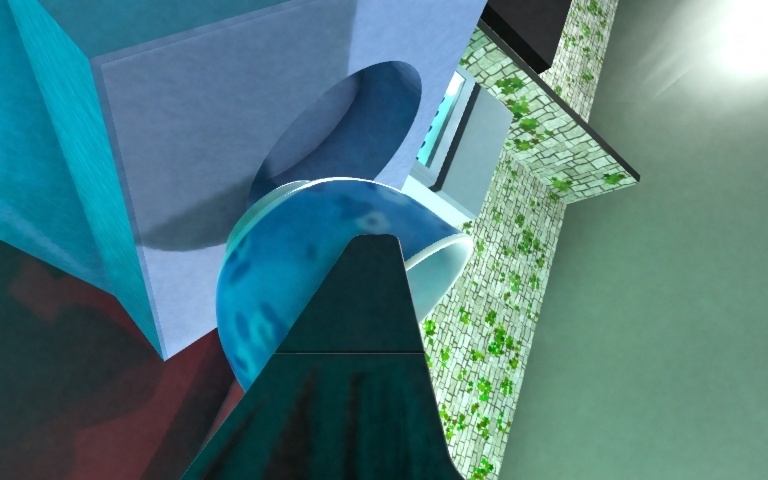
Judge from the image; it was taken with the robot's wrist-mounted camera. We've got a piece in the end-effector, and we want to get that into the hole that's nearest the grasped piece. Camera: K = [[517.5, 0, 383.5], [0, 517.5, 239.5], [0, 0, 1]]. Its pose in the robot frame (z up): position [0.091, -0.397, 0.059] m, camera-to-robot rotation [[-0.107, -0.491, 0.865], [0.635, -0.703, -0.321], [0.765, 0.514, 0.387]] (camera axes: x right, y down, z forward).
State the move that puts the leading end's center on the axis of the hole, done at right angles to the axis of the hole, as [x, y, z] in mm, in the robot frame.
[18.7, 24.7, 14.6]

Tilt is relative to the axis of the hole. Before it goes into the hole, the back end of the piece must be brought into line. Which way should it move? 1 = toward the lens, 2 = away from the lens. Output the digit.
2

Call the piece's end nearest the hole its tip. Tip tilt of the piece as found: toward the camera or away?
As found, the tip is tilted 3° away from the camera.

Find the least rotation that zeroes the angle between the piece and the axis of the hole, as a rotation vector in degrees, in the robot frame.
[1, 3, 1]

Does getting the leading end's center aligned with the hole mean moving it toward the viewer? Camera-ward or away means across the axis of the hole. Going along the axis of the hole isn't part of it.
no

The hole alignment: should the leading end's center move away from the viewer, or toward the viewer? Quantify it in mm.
away, 13.1 mm

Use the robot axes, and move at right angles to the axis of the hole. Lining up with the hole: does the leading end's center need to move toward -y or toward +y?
+y

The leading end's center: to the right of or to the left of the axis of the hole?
left
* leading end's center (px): (275, 225)
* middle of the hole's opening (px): (340, 158)
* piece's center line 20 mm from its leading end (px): (314, 267)
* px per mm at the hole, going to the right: 2.8

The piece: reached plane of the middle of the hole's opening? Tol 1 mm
no
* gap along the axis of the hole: 7.6 mm
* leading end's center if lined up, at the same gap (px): (354, 172)
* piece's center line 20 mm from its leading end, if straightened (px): (315, 268)
